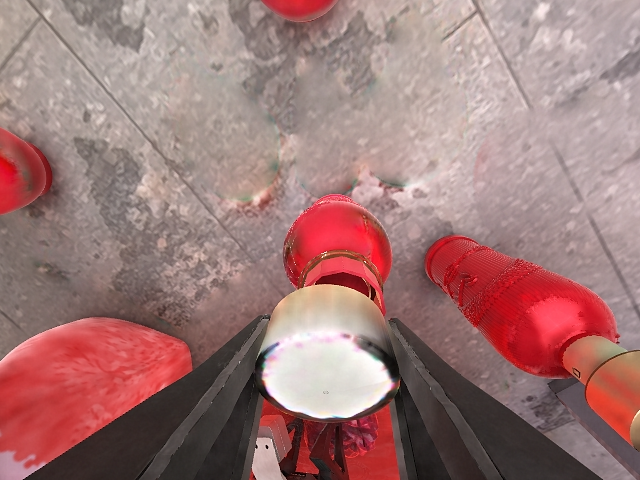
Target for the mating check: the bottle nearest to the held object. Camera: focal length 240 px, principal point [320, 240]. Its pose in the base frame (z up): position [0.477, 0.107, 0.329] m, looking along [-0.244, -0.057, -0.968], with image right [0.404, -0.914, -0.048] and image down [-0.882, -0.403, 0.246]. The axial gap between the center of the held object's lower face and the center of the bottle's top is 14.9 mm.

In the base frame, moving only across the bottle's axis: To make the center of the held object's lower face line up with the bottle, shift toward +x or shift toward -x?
+x

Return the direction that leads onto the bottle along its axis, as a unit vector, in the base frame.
[0.00, 0.00, -1.00]
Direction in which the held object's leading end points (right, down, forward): [0.05, -0.46, 0.89]
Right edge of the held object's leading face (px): [385, 329]
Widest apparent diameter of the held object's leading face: 115 px
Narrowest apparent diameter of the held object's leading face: 82 px
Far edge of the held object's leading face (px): [328, 366]

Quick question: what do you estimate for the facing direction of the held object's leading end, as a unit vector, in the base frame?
[0.21, 0.09, -0.97]
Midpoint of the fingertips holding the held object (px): [327, 329]
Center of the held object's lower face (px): [327, 329]
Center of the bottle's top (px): [341, 310]

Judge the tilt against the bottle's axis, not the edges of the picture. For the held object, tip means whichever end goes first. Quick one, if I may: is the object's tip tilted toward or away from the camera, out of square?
Toward

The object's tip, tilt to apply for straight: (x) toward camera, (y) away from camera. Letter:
y
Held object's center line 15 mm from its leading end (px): [326, 363]
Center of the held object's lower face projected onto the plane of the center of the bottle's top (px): [327, 309]
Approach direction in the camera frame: [0.05, -0.25, 0.97]

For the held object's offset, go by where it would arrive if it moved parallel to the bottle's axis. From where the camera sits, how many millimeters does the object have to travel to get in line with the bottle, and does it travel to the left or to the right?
6.3 mm, to the right

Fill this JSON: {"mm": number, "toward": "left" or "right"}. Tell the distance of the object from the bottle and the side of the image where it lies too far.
{"mm": 6.3, "toward": "left"}
